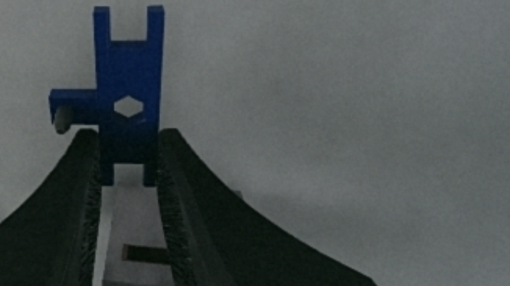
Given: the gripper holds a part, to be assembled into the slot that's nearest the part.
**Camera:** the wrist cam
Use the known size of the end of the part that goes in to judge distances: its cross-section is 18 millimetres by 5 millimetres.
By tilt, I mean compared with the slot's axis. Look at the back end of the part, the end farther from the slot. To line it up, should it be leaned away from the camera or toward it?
Away
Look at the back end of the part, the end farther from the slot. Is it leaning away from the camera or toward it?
Toward it
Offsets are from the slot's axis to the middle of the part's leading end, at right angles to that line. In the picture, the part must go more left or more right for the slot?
More right
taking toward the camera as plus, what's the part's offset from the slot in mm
-4.3 mm
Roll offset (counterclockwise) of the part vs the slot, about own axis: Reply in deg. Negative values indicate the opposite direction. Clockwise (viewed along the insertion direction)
5
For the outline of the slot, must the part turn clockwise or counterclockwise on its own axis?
Clockwise
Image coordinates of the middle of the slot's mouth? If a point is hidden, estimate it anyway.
(155, 255)
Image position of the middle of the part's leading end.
(128, 181)
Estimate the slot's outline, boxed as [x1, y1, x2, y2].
[126, 245, 184, 265]
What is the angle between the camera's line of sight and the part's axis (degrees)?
43 degrees
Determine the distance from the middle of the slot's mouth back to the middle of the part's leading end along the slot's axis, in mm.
26.3 mm
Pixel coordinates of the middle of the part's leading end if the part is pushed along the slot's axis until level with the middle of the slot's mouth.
(128, 243)
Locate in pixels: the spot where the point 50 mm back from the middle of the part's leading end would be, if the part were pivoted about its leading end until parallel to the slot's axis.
(128, 37)
